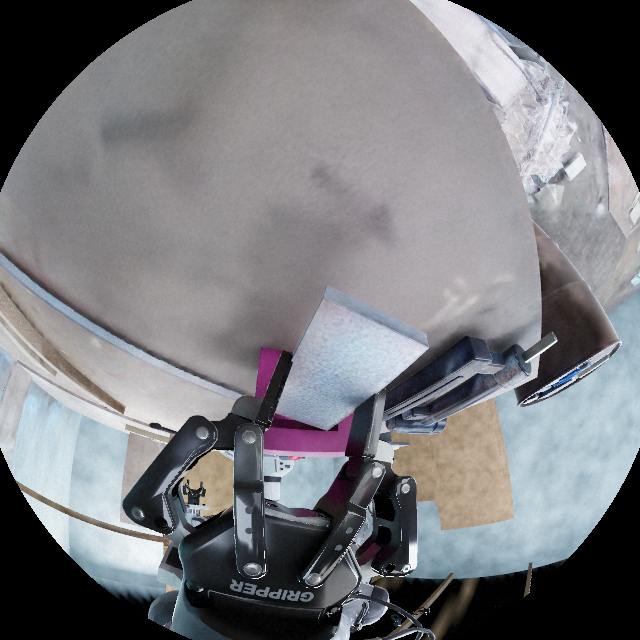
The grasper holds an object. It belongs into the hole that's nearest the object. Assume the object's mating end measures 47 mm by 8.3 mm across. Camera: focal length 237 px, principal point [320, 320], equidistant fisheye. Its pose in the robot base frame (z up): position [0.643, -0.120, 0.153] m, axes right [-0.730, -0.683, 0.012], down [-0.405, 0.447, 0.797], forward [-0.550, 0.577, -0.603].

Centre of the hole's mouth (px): [304, 421]
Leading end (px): [298, 416]
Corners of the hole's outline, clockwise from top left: [270, 409], [337, 414], [338, 431], [269, 426]
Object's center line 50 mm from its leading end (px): [325, 386]
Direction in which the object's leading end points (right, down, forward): [-0.36, 0.64, 0.67]
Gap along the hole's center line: 6.9 mm
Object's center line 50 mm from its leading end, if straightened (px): [318, 394]
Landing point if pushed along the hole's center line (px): [296, 418]

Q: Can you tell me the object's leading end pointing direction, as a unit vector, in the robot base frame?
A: [-0.37, 0.92, 0.10]

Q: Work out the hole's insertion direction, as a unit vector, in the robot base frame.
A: [-0.45, 0.89, 0.00]

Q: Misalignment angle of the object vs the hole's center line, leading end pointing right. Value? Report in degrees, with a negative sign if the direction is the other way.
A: -5

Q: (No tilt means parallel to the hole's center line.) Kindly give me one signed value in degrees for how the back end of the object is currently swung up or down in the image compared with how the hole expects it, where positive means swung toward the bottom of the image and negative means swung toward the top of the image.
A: -6°

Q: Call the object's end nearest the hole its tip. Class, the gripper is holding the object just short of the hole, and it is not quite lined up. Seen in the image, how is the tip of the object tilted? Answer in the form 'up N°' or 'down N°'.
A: down 6°

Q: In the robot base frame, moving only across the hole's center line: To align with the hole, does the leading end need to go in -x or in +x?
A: -x

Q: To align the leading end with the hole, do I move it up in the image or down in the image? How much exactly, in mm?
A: Down, 1.6 mm

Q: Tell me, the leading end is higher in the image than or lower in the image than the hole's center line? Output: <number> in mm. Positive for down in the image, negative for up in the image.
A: -1.6

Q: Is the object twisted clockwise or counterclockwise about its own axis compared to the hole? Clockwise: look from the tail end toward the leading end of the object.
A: Clockwise

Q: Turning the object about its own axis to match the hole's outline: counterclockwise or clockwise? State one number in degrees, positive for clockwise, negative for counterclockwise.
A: -14

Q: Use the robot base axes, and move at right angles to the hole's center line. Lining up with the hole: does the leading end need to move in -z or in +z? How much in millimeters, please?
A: +z, 1.7 mm

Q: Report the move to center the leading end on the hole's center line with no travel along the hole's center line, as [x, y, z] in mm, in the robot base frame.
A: [-5.5, -2.7, 1.7]
